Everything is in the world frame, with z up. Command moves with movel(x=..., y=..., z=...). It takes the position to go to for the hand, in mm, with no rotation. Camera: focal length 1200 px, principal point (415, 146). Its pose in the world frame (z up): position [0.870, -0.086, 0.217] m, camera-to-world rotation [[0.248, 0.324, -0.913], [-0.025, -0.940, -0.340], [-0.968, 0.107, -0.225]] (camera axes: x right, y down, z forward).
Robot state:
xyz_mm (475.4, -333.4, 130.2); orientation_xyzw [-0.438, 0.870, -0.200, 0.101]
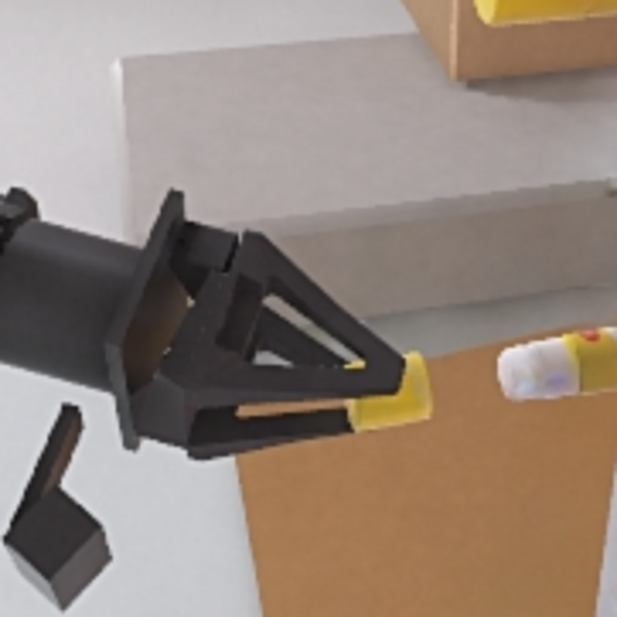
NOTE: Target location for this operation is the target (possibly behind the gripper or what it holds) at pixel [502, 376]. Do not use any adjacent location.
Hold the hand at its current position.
movel(x=475.4, y=-333.4, z=130.2)
